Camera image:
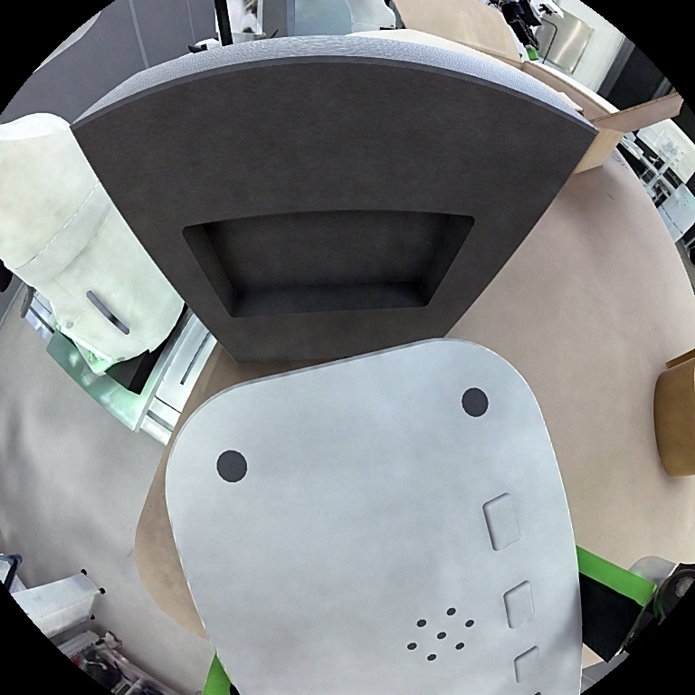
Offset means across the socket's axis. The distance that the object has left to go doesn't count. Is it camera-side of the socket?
No.

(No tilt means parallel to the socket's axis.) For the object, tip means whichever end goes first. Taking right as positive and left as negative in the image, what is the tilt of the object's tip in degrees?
-10°

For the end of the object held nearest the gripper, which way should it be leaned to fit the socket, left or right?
left

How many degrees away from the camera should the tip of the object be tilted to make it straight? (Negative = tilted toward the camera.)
-2°

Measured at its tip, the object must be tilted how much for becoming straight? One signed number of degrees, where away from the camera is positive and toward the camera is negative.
-2°

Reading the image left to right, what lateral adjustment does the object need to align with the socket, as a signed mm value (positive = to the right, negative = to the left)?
+0.9 mm

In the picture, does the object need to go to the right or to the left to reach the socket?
It needs to go to the right.
